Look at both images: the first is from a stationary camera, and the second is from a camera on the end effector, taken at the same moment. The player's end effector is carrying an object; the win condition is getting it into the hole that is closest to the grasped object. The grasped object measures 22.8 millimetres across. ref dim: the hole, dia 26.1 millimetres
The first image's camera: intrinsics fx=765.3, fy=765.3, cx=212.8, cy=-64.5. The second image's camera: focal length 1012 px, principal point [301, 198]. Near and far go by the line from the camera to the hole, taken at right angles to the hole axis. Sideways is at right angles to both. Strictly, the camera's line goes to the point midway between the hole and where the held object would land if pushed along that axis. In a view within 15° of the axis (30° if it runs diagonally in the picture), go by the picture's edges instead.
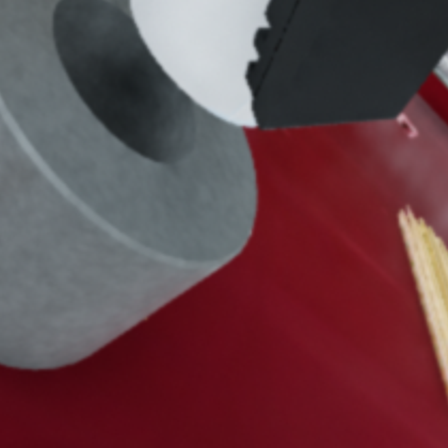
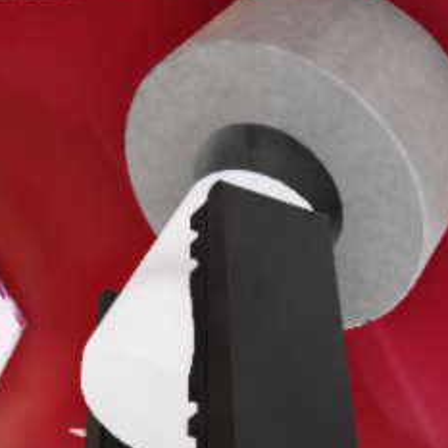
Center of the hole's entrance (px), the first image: [128, 73]
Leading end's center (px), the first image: [204, 44]
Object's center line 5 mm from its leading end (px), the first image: [232, 17]
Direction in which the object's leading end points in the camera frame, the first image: [-0.66, 0.66, 0.34]
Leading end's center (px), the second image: [255, 236]
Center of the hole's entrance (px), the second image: [266, 198]
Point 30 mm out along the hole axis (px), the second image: [162, 319]
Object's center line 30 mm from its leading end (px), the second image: [159, 396]
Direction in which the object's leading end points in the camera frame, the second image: [0.35, -0.60, 0.72]
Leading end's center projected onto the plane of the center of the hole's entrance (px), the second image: [295, 188]
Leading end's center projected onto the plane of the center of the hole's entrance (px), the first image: [127, 105]

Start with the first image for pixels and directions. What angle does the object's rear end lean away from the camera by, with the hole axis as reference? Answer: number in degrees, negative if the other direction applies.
-4.8

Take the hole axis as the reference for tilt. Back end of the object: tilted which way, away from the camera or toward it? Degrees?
Toward the camera, 4.8°

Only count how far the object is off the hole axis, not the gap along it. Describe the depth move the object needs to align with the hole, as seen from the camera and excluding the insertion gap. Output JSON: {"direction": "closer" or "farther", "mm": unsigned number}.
{"direction": "farther", "mm": 5.3}

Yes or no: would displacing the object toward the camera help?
No

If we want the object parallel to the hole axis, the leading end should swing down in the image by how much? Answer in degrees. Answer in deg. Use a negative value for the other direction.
-4.3

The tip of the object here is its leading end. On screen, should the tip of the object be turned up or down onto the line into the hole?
up

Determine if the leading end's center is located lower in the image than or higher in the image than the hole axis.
Lower

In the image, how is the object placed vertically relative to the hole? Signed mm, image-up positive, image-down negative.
-3.0 mm
